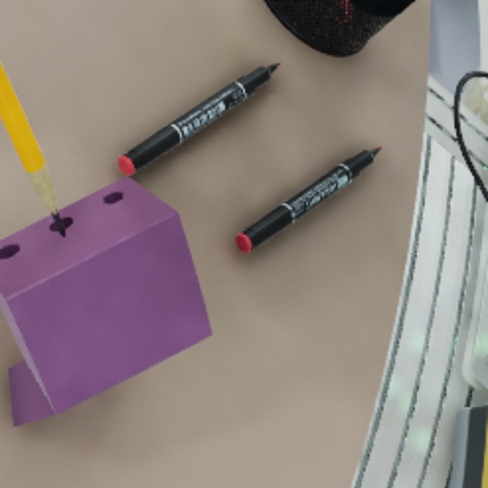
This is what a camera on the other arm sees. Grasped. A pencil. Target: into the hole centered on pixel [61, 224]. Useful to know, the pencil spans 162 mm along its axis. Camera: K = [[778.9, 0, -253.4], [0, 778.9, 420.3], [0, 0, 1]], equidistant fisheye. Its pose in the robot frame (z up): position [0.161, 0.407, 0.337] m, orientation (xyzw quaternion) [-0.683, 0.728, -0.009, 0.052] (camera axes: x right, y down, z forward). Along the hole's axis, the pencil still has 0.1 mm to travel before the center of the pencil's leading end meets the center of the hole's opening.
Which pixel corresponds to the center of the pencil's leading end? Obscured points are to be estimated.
[64, 236]

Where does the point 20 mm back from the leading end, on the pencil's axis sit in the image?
[42, 183]

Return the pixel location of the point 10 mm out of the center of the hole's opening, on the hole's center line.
[50, 199]

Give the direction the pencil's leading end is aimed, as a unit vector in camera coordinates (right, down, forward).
[0.51, 0.73, 0.46]

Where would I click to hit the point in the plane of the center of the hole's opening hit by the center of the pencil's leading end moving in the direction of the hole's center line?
[64, 236]

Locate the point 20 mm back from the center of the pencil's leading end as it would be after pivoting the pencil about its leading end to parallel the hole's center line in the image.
[42, 183]

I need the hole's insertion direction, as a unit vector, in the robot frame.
[-0.70, -0.45, -0.56]

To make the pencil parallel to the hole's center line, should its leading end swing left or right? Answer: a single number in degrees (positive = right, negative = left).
1

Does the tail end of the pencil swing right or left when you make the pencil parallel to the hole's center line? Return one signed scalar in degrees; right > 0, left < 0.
-1

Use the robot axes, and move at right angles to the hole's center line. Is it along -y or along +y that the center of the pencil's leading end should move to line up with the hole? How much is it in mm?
2.0 mm -y

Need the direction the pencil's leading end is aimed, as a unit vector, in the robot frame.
[-0.71, -0.44, -0.55]

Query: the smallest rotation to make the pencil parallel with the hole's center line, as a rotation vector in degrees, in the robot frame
[0, -1, 1]

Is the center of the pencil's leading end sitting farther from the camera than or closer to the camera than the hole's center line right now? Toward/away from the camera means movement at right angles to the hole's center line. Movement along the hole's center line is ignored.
Closer

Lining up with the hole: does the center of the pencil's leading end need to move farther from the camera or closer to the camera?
Farther

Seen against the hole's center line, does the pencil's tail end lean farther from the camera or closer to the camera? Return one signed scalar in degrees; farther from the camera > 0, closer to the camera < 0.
1
